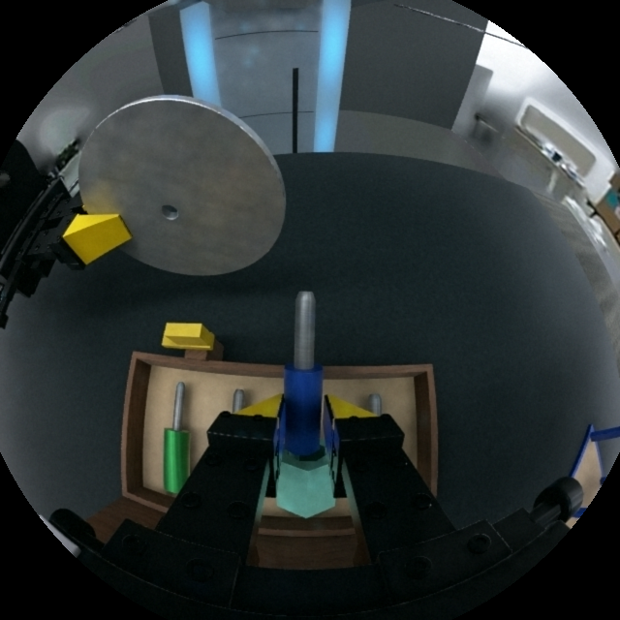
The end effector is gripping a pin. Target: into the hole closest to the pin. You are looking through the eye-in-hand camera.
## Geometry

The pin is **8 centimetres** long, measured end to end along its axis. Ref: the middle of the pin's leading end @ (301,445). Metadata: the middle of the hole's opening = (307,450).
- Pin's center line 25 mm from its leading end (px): (302,405)
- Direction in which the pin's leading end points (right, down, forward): [-0.03, 1.00, 0.04]
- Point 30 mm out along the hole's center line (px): (308,400)
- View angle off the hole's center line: 56°
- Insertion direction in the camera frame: [-0.03, 1.00, -0.02]
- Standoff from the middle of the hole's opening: 3.0 mm
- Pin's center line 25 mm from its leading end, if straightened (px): (302,404)
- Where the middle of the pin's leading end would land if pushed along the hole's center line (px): (301,450)
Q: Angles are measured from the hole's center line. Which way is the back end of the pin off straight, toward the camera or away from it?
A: Toward the camera, by 3°.
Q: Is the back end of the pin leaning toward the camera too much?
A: Yes
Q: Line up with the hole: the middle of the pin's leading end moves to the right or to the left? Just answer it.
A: Right
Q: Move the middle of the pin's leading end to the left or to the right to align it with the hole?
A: Right
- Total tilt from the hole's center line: 3°
